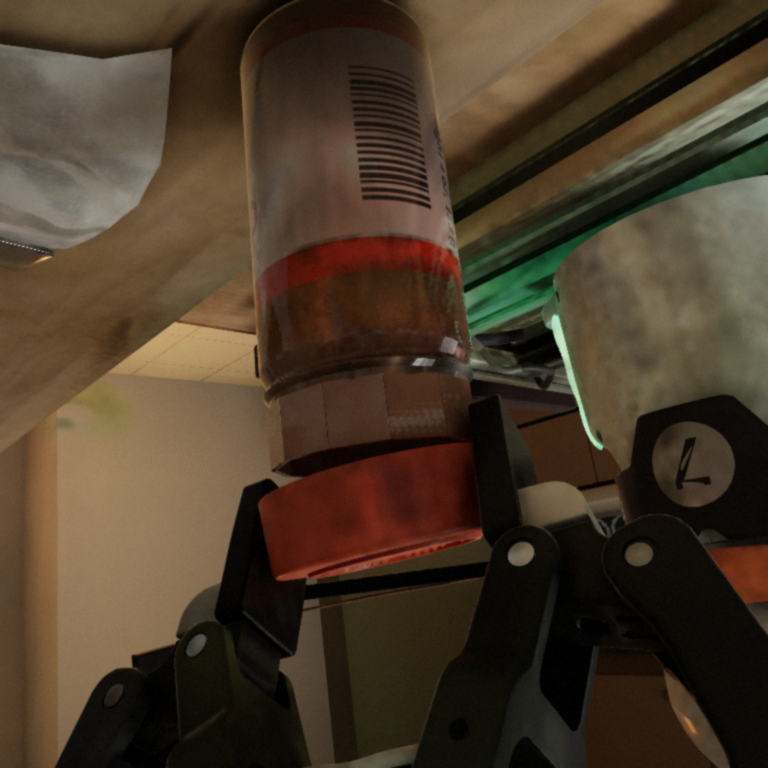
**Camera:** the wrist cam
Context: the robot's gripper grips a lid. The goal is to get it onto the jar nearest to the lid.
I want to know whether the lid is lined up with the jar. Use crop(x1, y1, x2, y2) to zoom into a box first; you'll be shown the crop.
crop(180, 300, 590, 710)
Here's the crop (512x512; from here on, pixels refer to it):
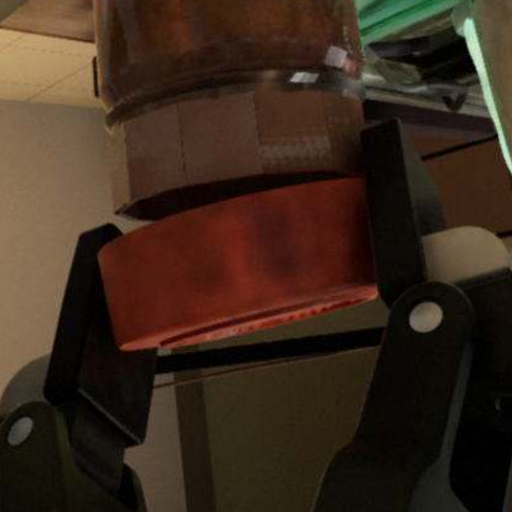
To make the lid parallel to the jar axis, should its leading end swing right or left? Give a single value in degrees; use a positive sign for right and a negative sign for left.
6
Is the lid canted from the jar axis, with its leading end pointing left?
yes
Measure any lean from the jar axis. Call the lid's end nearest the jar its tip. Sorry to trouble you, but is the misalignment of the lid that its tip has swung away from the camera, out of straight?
Yes
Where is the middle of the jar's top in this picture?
[246, 199]
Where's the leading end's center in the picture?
[248, 222]
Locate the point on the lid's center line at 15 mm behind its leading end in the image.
[267, 303]
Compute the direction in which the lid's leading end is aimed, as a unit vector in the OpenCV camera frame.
[-0.23, -0.93, 0.28]
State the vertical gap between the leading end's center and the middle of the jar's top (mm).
5.0 mm
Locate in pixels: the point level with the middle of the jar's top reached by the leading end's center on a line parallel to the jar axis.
[245, 196]
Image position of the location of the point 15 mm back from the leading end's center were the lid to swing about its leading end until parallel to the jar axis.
[259, 305]
